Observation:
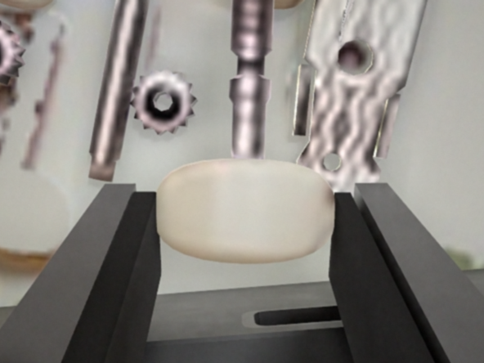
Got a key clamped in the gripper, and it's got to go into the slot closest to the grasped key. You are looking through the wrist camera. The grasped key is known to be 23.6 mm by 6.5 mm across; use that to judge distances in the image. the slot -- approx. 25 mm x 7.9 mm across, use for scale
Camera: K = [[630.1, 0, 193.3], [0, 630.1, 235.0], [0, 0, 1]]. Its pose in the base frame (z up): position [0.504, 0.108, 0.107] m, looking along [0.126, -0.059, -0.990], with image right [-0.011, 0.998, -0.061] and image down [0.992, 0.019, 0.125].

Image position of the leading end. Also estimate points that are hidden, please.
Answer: (242, 261)
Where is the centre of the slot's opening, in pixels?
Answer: (346, 312)
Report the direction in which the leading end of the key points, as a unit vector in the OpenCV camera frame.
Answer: [-0.02, 0.99, 0.12]
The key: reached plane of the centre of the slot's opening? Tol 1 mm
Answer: No
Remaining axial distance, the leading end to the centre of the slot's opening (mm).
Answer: 8 mm
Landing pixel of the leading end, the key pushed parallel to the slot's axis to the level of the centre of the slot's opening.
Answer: (247, 323)
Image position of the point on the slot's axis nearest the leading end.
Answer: (342, 251)
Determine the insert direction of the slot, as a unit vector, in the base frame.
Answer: [0.99, 0.10, 0.00]
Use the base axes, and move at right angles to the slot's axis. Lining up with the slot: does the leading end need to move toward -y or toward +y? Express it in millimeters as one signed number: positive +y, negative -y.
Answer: 13
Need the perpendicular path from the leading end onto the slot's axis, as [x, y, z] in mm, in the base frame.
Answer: [-1.4, 13.3, -2.1]
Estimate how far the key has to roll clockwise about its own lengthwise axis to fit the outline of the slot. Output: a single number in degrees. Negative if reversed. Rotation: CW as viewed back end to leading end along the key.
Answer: 1
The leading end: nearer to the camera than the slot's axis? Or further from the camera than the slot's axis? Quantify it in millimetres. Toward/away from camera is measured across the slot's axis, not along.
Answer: Nearer, 3 mm
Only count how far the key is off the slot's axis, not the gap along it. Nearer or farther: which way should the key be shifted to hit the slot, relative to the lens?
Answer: Farther
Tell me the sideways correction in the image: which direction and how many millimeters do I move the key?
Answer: Right, 13 mm
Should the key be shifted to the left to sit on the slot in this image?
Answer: No
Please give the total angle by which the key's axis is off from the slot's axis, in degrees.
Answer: 6°
